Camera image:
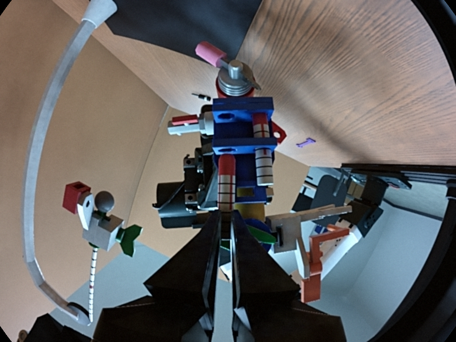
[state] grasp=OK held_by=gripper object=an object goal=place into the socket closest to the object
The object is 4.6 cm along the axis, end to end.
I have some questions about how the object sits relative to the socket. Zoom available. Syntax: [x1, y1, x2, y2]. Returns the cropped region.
[160, 110, 260, 210]
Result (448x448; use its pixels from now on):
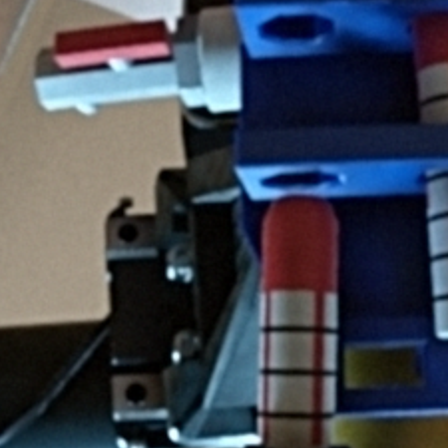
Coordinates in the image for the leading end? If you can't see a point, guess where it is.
(301, 198)
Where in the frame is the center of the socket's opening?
(302, 181)
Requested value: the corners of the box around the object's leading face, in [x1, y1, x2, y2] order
[269, 191, 332, 205]
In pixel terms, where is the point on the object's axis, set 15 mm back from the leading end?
(298, 319)
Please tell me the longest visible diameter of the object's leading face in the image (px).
63
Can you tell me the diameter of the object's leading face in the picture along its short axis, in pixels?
14
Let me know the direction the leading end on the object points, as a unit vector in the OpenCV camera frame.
[0.02, -0.99, 0.13]
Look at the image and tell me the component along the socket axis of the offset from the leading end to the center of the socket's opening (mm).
2.9
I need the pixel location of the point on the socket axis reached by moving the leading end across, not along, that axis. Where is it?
(302, 203)
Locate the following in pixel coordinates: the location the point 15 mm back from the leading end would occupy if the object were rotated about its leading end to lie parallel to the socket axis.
(306, 320)
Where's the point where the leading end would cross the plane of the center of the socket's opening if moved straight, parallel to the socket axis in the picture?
(300, 175)
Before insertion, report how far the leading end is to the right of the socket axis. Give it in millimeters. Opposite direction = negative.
-0.2
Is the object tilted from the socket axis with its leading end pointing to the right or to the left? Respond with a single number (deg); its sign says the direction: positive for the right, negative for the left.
4
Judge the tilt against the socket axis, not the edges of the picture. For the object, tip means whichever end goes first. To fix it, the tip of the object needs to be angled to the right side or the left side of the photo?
It needs to be angled to the left side.
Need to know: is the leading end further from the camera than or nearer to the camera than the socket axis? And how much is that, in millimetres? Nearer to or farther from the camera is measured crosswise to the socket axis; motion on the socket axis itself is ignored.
3.0 mm nearer
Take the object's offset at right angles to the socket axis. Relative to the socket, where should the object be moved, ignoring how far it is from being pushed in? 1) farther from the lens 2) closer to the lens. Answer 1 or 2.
1
